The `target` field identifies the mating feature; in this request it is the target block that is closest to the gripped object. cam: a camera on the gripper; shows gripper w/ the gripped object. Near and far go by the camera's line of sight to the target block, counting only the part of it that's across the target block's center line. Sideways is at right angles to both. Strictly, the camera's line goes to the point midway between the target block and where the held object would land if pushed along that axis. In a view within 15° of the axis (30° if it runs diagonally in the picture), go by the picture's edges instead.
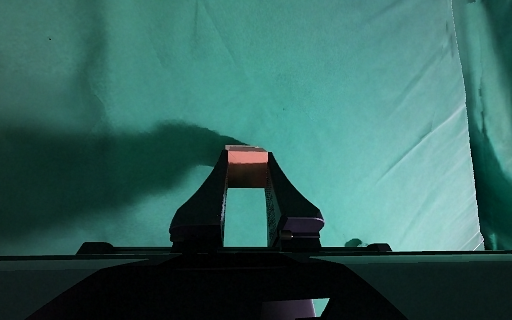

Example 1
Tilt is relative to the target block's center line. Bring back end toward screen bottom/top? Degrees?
Toward screen top, 9°
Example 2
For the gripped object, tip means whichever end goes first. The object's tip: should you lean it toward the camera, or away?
toward
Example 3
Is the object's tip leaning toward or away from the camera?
It's leaning away from the camera.
